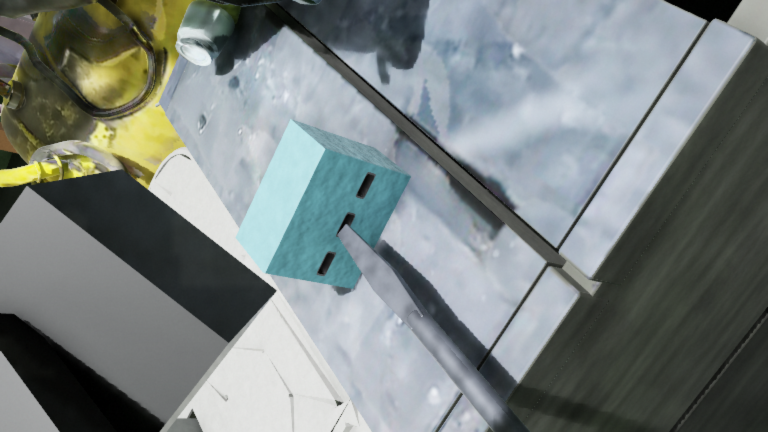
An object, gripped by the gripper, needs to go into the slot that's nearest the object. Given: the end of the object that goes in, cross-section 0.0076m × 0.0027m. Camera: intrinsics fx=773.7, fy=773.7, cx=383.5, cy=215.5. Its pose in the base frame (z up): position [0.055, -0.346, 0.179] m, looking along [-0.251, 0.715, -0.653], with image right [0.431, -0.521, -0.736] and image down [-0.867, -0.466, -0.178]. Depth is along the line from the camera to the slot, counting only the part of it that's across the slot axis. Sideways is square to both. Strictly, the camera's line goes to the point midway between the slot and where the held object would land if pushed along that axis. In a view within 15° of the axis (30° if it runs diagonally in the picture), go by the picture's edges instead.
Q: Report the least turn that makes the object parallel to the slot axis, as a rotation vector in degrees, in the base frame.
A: [1, 0, 3]

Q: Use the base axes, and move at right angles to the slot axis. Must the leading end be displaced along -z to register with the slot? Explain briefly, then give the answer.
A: Move toward the bottom of the picture ≈ -1.8 mm, along [-0.91, 0.00, 0.42]
Move to the far side ≈ 2.4 mm, along [-0.42, 0.00, -0.91]
z: -1.8 × 0.42 + 2.4 × -0.91 = -2.9 mm
Final answer: Yes

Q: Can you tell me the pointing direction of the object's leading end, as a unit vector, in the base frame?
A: [0.06, 1.00, -0.02]

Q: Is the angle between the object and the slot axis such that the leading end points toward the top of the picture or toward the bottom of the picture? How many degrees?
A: 4 deg up

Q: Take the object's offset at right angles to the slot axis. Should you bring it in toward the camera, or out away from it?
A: Out away from it

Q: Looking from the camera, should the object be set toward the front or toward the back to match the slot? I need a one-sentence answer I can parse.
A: It should be set toward the back.

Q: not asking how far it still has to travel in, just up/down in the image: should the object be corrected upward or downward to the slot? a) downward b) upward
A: b

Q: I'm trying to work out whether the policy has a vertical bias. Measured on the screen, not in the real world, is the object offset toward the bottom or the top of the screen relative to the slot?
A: Bottom

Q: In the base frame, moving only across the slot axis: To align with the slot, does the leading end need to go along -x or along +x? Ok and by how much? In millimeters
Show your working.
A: Move toward the bottom of the picture ≈ -1.8 mm, along [-0.91, 0.00, 0.42]
Move to the far side ≈ 2.4 mm, along [-0.42, 0.00, -0.91]
x: -1.8 × -0.91 + 2.4 × -0.42 = 0.6 mm
Final answer: 0.6 mm +x

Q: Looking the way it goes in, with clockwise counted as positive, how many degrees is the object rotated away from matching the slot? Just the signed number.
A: +13

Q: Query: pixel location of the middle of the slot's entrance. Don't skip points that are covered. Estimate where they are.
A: (345, 225)

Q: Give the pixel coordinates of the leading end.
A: (342, 229)

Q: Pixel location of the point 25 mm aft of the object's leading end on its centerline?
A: (377, 271)

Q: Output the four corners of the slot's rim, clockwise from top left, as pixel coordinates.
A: (347, 213), (354, 215), (344, 236), (336, 234)

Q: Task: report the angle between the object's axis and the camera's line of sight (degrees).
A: 43

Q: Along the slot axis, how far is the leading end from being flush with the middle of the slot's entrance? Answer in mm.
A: 2.9 mm

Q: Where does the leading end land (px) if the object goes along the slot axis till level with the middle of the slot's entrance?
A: (338, 225)
